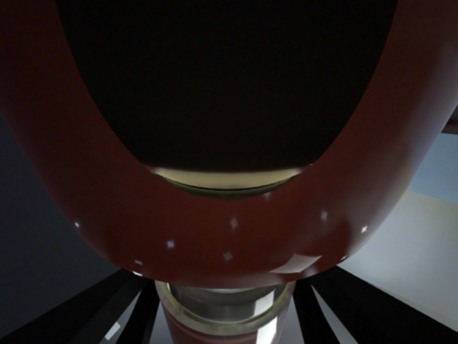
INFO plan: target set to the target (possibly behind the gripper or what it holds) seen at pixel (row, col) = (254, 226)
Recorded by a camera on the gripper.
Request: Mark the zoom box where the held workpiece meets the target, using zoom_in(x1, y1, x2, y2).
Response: zoom_in(130, 124, 350, 344)
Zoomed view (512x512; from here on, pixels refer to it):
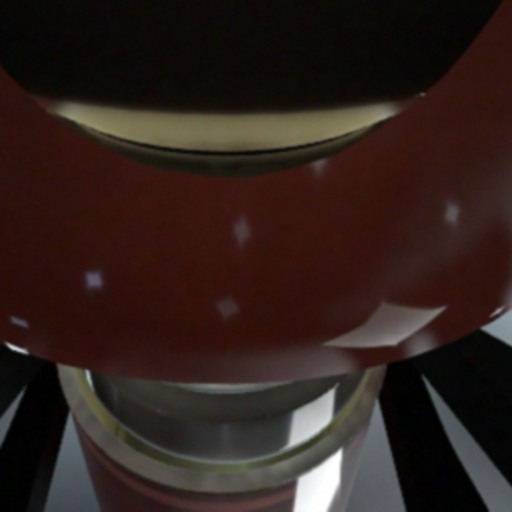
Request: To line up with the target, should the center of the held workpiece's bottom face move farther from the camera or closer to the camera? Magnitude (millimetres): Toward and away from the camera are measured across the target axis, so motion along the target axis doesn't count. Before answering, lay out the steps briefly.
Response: Leading end at (223, 304), target at (225, 304)
Gap along the axis ≈ 8.5 mm
Pushed straight on, it lands at (223, 275)
Its miss has a component of 28.5 px farther from the camera
Scale that way ≈ 4.54 px/mm
Offset = 28.5 / 4.54 = 6.3 mm
Final answer: 6.3 mm closer
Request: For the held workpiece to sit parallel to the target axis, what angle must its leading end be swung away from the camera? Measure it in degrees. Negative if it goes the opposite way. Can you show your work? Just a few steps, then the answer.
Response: Leading end at (223, 304)
10 mm back along its center line: (223, 337)
If it were straight, that would be at (222, 334)
The difference has a component of 3.0 px closer to the camera
At about 4.39 px/mm, that's 3.0 / 4.39 = 0.7 mm
Its rear end leans asin(0.7 / 10) = 4° that way, so its leading end points farther from the camera
Final answer: -4
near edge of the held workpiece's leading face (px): (219, 490)
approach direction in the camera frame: [0.02, -0.85, -0.52]
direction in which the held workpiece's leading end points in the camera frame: [0.01, -0.89, -0.46]
